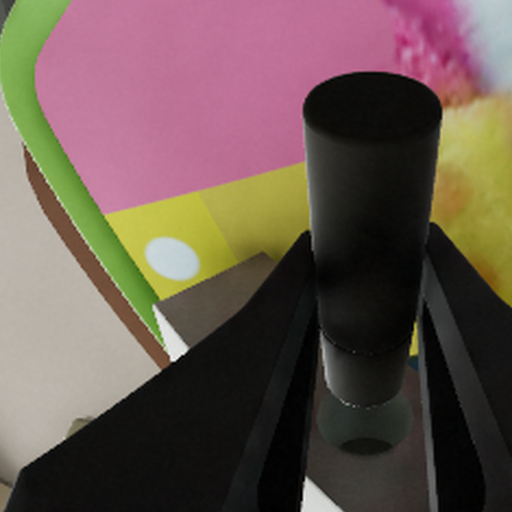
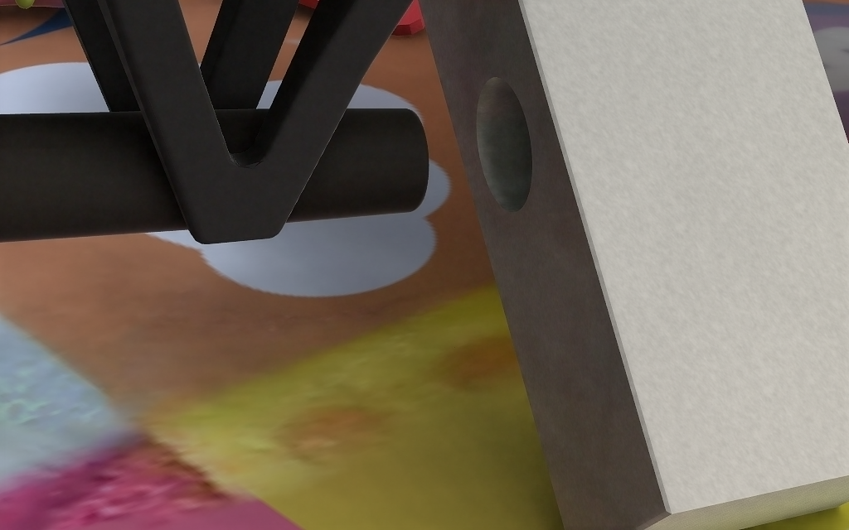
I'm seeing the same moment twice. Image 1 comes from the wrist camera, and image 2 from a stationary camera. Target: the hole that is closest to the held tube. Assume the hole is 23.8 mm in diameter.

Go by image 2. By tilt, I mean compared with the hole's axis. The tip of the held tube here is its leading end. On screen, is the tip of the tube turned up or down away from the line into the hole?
down
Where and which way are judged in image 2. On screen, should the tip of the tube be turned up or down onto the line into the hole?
up
